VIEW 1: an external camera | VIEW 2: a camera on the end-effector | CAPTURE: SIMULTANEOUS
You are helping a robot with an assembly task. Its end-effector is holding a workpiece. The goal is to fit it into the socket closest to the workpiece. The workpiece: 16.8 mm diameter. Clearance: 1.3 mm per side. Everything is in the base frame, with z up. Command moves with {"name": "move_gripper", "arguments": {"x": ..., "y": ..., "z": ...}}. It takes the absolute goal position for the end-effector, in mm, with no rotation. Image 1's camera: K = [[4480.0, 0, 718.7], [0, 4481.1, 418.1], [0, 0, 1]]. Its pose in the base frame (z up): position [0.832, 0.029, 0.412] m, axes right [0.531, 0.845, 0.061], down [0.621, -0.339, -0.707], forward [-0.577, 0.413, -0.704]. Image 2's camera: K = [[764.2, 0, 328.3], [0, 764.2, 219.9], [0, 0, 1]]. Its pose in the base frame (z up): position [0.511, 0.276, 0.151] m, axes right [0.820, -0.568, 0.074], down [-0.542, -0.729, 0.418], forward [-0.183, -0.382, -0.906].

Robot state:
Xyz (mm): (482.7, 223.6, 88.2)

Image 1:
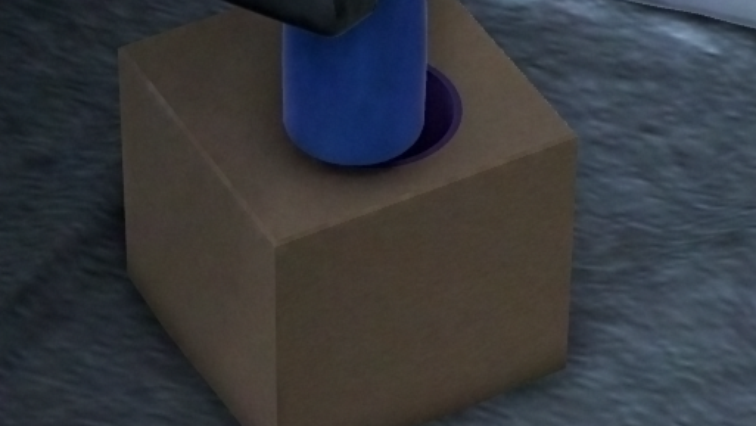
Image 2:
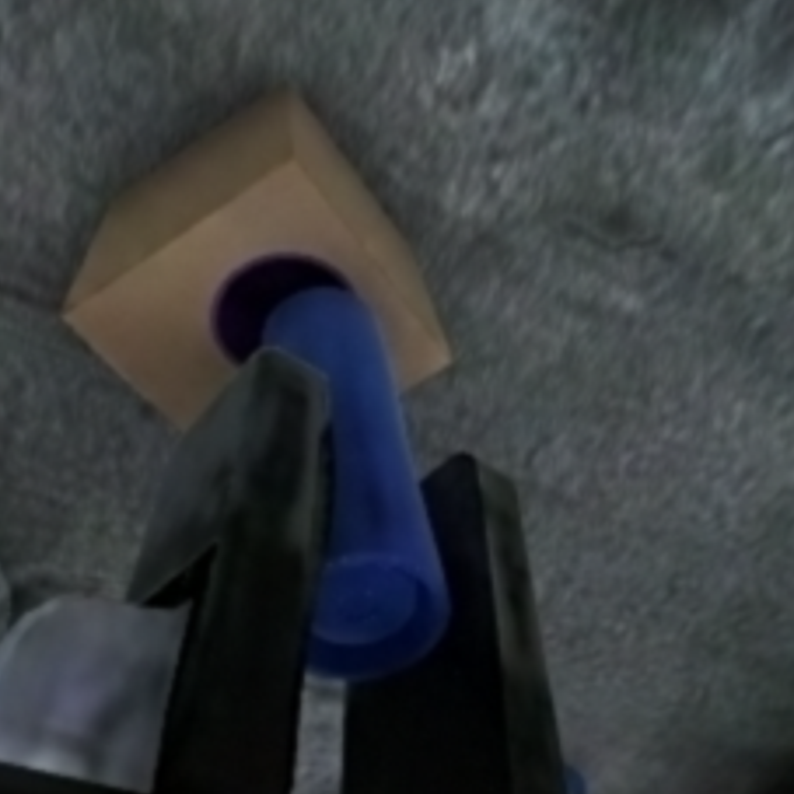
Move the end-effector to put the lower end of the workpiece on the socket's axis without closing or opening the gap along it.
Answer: {"name": "move_gripper", "arguments": {"x": 479.7, "y": 227.9, "z": 88.2}}
